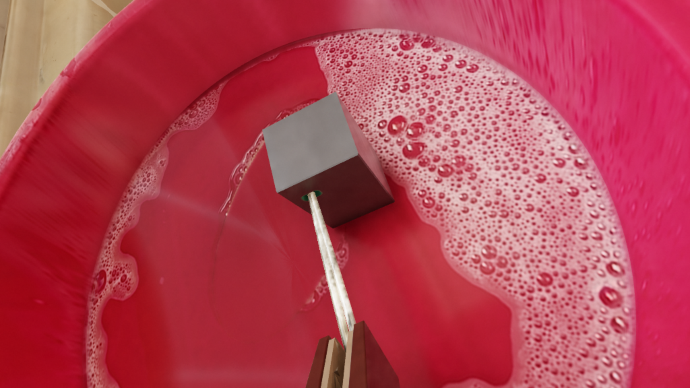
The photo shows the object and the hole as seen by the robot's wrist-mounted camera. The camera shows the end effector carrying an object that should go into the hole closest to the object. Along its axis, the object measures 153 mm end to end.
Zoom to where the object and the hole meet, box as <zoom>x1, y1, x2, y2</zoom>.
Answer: <zoom>260, 150, 360, 250</zoom>
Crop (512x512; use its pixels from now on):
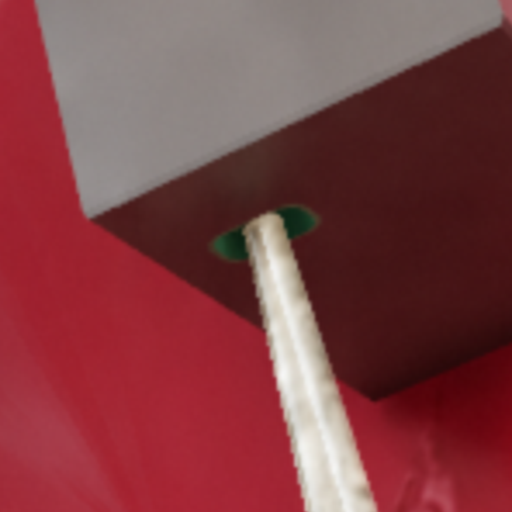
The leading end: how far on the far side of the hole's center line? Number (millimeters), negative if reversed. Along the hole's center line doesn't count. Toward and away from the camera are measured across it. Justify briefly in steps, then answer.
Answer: Leading end at [261, 220], hole at [264, 233]
Gap along the axis ≈ 2.1 mm
Pushed straight in, it lands at [255, 197]
Its miss has a component of 37.1 px toward the camera
Scale that way ≈ 5.82 px/mm
Offset = 37.1 / 5.82 = 6.4 mm
So: -6.4
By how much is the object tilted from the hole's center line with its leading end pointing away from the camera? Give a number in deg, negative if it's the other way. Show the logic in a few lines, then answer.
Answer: If it were straight, the object would be seen about 62° from end-on
It's seen about 54° from end-on
Its tail end leans 62 - 54 = 8° toward the camera, so its leading end points away from the camera
So: 8
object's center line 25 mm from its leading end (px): [337, 496]
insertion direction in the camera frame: [-0.28, -0.85, 0.44]
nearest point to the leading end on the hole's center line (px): [271, 256]
